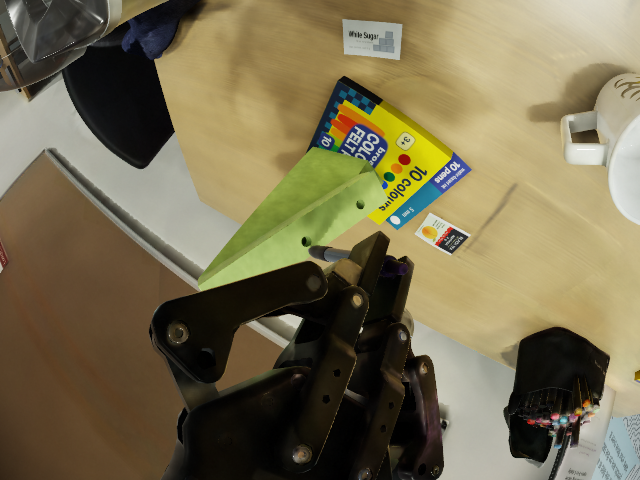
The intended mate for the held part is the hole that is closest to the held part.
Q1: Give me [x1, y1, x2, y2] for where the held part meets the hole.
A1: [270, 190, 370, 290]
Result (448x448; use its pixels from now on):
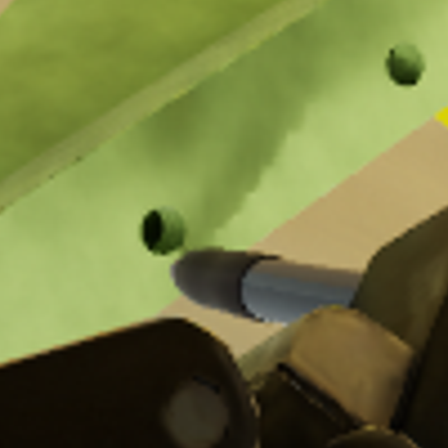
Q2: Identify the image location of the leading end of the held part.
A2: (178, 271)
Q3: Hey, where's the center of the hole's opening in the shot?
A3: (163, 230)
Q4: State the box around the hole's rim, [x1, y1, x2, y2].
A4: [140, 206, 186, 255]
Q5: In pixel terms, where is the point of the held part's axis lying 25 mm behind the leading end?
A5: (217, 279)
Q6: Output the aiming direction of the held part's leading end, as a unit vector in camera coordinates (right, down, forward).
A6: [-0.31, -0.02, 0.95]
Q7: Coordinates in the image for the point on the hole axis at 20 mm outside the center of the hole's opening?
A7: (202, 237)
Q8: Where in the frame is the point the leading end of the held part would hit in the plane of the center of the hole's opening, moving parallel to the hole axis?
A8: (173, 269)
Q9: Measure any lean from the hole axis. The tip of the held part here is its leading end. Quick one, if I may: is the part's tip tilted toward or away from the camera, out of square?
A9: Away
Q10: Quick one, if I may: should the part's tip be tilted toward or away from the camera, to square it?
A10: Toward
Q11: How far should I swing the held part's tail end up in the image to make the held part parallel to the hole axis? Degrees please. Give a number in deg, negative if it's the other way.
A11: -0.7
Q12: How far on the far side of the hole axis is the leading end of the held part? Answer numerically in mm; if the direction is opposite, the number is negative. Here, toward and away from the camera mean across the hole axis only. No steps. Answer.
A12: 3.8
